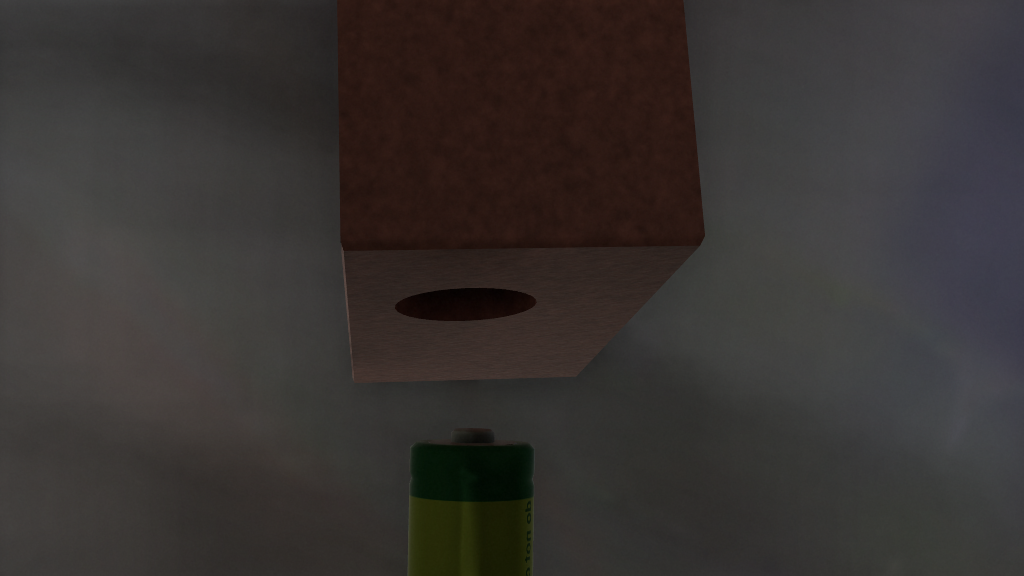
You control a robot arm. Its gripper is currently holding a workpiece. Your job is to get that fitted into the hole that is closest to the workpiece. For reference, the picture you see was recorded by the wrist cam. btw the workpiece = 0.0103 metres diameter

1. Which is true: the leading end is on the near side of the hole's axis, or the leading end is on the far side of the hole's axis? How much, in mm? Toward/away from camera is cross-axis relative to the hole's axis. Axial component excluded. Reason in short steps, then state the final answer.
Leading end at (472, 429), hole at (465, 305)
Gap along the axis ≈ 9.4 mm
Pushed straight in, it lands at (468, 318)
Its miss has a component of 13.1 px to the far side
Scale that way ≈ 2.72 px/mm
Offset = 13.1 / 2.72 = 4.8 mm
=> far side, 4.8 mm

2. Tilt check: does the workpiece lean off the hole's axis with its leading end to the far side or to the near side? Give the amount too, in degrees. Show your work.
If it were straight, the workpiece would be seen about 83° from end-on
It's seen about 93° from end-on
Its tail end leans 93 - 83 = 10° to the far side, so its leading end points to the near side
=> near side, 10 degrees

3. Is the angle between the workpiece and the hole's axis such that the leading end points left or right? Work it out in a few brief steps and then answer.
Leading end at (472, 429)
10 mm back along its center line: (470, 551)
If it were straight, that would be at (477, 552)
The difference has a component of 7.2 px left
At about 12.29 px/mm, that's 7.2 / 12.29 = 0.6 mm
Its tail end leans asin(0.6 / 10) = 3° that way, so its leading end points right
=> right
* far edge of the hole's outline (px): (466, 320)
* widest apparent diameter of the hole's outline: 142 px
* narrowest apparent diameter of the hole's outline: 33 px
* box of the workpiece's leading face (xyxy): [411, 425, 534, 432]
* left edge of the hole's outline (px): (394, 308)
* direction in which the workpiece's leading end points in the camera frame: [0.02, -1.00, 0.06]
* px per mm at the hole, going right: 12.4
